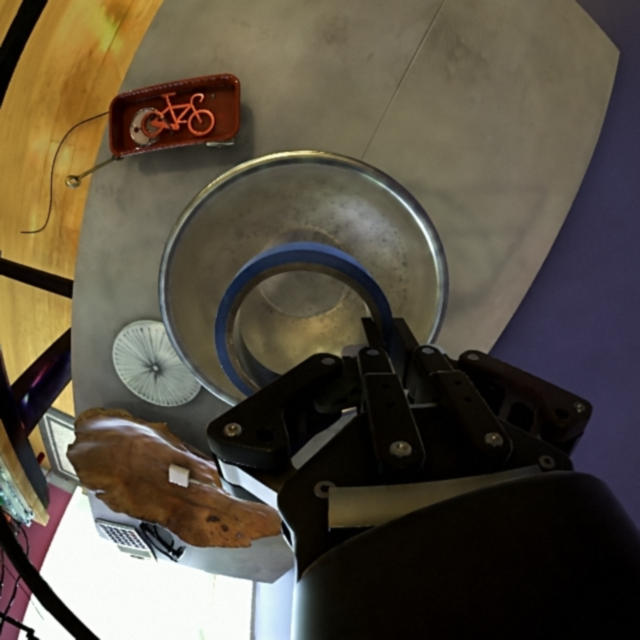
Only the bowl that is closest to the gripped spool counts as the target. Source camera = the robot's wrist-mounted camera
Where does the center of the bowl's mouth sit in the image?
(305, 309)
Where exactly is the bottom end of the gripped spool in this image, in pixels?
(303, 323)
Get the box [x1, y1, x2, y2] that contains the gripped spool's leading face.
[223, 241, 383, 391]
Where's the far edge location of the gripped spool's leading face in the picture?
(307, 391)
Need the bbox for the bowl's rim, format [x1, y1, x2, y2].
[165, 161, 442, 416]
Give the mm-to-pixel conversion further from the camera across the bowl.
1.4
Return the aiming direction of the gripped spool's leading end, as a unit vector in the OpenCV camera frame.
[-0.05, -0.39, 0.92]
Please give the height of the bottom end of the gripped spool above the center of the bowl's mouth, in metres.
0.024
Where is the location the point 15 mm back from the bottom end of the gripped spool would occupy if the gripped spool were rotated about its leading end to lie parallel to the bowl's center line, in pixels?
(303, 336)
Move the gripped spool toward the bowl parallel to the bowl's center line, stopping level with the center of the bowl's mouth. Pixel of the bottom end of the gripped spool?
(302, 307)
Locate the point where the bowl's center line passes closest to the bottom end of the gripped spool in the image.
(306, 326)
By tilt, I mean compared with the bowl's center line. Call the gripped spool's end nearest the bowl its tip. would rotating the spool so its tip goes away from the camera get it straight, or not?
no
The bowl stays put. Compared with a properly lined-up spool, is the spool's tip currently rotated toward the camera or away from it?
The tip is rotated 3° away from the camera.
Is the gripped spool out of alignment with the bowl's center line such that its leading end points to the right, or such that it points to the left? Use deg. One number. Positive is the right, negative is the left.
1
